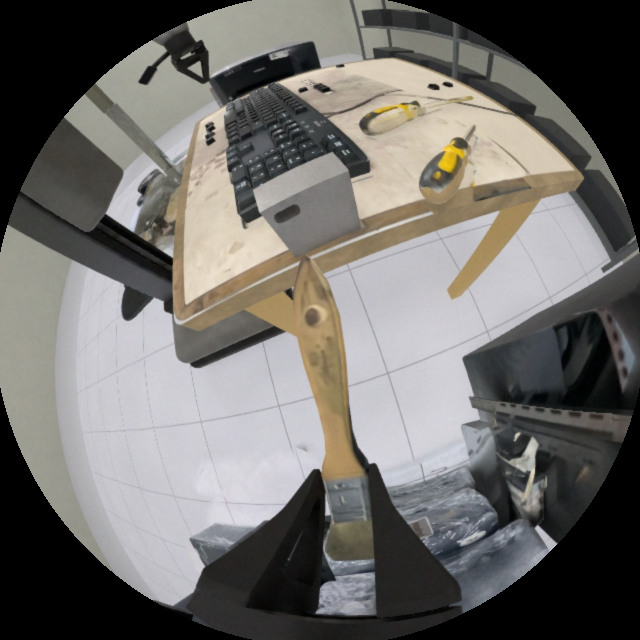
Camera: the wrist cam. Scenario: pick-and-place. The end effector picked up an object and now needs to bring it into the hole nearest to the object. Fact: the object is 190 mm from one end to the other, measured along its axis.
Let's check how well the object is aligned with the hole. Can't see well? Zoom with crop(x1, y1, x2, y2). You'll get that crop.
crop(170, 160, 390, 380)
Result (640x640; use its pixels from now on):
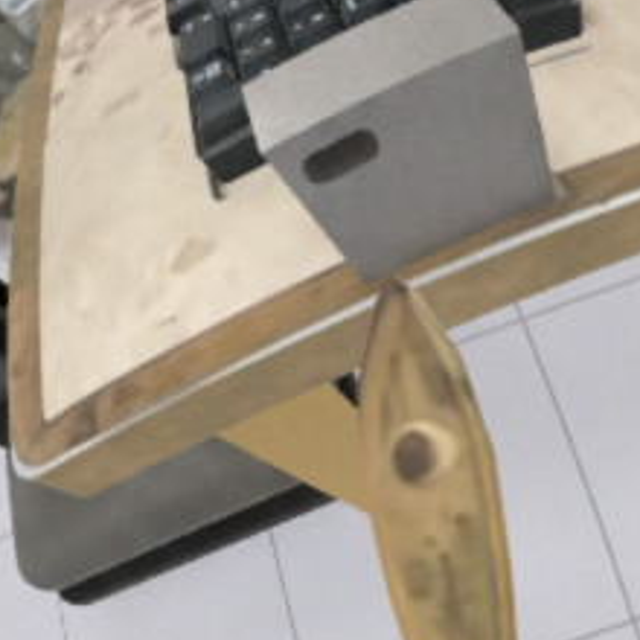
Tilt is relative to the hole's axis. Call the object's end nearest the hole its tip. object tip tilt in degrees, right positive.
10.5
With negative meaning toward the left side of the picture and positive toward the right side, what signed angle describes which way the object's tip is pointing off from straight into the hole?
+10.5°
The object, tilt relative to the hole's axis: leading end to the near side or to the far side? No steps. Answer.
near side
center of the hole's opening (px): [341, 157]
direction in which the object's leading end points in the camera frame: [-0.18, -0.97, 0.18]
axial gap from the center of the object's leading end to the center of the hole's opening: 35 mm
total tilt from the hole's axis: 12.8°
